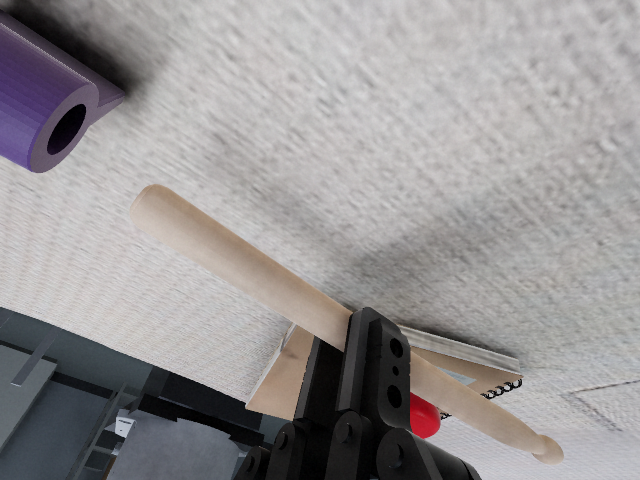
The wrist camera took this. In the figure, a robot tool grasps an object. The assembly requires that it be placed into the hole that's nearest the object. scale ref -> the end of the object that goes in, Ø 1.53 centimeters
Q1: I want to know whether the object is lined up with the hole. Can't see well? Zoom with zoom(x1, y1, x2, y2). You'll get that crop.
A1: zoom(0, 0, 380, 380)
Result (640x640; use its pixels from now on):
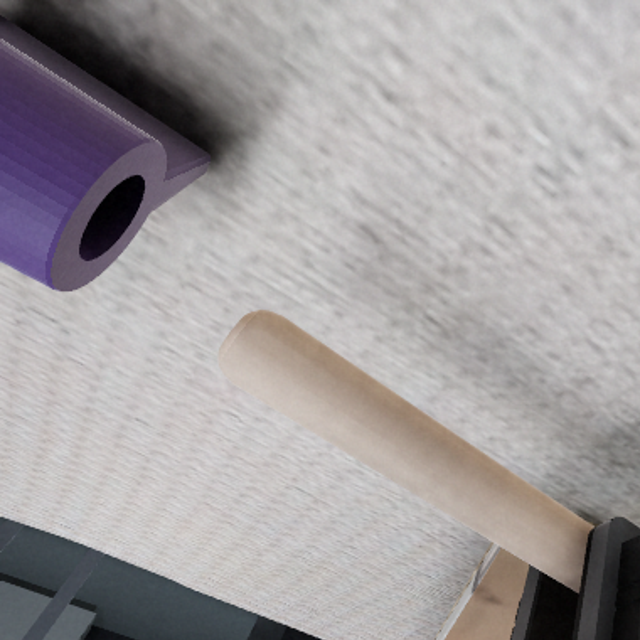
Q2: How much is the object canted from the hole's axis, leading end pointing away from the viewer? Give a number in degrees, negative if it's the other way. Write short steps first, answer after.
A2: Leading end at (232, 332)
50 mm back along its center line: (459, 474)
If it were straight, that would be at (465, 463)
The difference has a component of 0.9 px toward the viewer
At about 1.53 px/mm, that's 0.9 / 1.53 = 0.6 mm
Its back end leans asin(0.6 / 50) = 1° that way, so its leading end points away from the viewer
Answer: 1
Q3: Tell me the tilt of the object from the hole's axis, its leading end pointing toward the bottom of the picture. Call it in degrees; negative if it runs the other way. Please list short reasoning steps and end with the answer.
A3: Leading end at (232, 332)
50 mm back along its center line: (459, 474)
If it were straight, that would be at (465, 463)
The difference has a component of 12.9 px toward the bottom of the picture
At about 4.84 px/mm, that's 12.9 / 4.84 = 2.7 mm
Its back end leans asin(2.7 / 50) = 3° that way, so its leading end points toward the top of the picture
Answer: -3
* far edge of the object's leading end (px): (236, 334)
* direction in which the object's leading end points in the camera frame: [-0.76, -0.55, -0.35]
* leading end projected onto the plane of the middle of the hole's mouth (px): (89, 253)
